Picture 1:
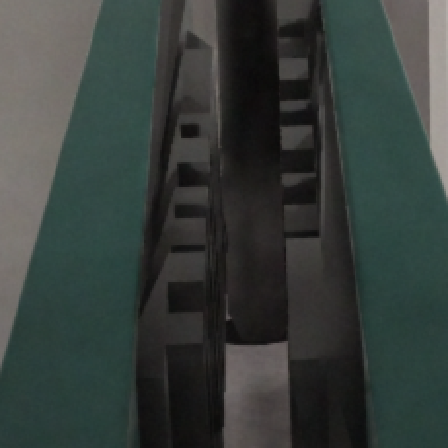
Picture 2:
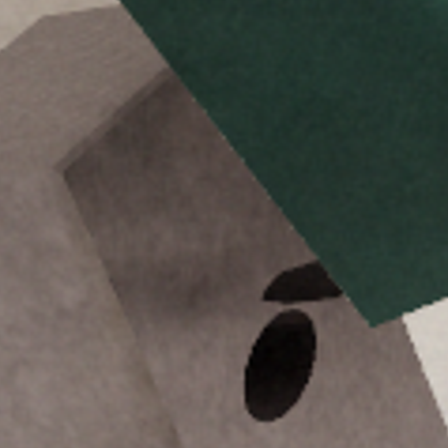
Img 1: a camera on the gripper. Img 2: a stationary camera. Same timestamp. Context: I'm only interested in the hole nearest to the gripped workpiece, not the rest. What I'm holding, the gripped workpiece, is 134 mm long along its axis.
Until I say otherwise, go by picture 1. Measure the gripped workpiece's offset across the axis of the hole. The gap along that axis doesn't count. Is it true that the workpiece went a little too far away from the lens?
No
